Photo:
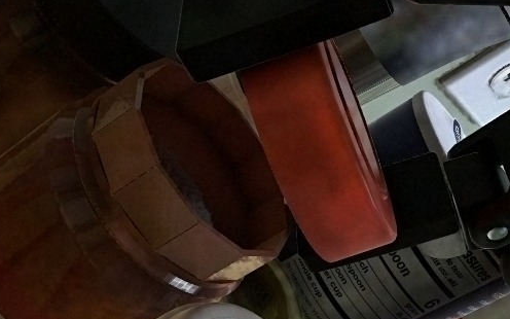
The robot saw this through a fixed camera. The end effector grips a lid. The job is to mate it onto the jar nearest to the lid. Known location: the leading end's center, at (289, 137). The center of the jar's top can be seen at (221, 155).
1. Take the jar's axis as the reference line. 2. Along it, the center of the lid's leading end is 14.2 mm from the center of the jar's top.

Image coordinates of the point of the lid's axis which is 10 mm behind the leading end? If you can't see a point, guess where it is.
(333, 121)
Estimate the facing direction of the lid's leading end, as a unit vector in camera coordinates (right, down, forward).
[-0.93, 0.34, 0.11]
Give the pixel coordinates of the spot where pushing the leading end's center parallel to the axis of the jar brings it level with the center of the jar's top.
(237, 171)
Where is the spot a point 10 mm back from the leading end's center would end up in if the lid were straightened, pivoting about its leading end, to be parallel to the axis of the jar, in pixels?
(327, 113)
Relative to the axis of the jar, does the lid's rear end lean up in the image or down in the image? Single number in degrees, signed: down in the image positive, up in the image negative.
+12.2
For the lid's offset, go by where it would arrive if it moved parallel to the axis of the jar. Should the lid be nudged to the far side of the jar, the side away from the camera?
No
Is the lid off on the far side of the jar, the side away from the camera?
Yes
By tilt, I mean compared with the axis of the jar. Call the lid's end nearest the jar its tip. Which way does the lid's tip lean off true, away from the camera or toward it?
Toward
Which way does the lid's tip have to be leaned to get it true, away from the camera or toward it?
Away
